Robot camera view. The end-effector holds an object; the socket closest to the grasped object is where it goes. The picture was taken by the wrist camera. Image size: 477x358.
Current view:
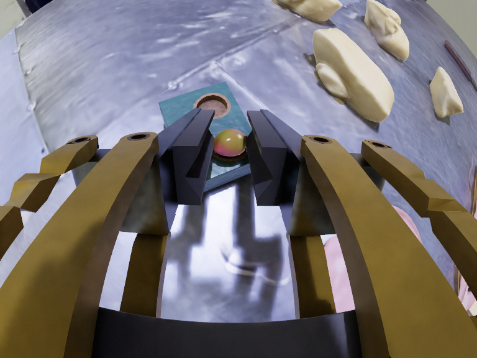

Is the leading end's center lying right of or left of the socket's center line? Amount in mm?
left, 1.6 mm
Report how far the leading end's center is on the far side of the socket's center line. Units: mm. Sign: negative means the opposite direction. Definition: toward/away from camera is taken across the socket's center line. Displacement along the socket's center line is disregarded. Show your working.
Leading end at [228, 145], socket at [231, 146]
Gap along the axis ≈ 11.0 mm
Pushed straight in, it lands at [226, 152]
Its miss has a component of 7.2 px toward the camera
Scale that way ≈ 1.43 px/mm
Offset = 7.2 / 1.43 = 5.0 mm
Answer: -5.0
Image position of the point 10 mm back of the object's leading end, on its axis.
[233, 137]
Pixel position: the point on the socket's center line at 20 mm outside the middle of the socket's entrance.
[235, 131]
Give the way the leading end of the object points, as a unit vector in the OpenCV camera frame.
[-0.30, 0.32, 0.90]
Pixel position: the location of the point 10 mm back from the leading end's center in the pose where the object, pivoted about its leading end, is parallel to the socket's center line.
[230, 137]
